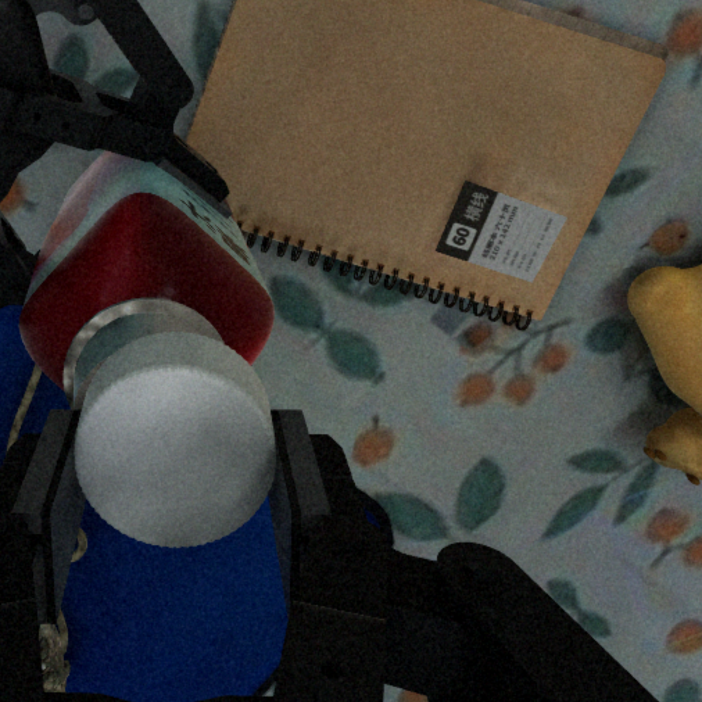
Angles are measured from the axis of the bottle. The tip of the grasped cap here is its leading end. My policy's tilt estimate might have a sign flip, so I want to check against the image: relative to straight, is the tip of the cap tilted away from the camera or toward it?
The tip is tilted away from the camera.

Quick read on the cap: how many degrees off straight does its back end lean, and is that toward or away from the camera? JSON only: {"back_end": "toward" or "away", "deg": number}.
{"back_end": "toward", "deg": 2}

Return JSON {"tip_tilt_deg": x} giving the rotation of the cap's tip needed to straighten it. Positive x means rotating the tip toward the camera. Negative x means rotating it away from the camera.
{"tip_tilt_deg": 2}

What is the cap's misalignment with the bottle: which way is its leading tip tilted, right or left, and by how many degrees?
Right, 3 degrees

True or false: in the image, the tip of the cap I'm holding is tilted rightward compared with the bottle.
True

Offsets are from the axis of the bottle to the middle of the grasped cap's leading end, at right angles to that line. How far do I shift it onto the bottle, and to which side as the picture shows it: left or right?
6 mm to the left
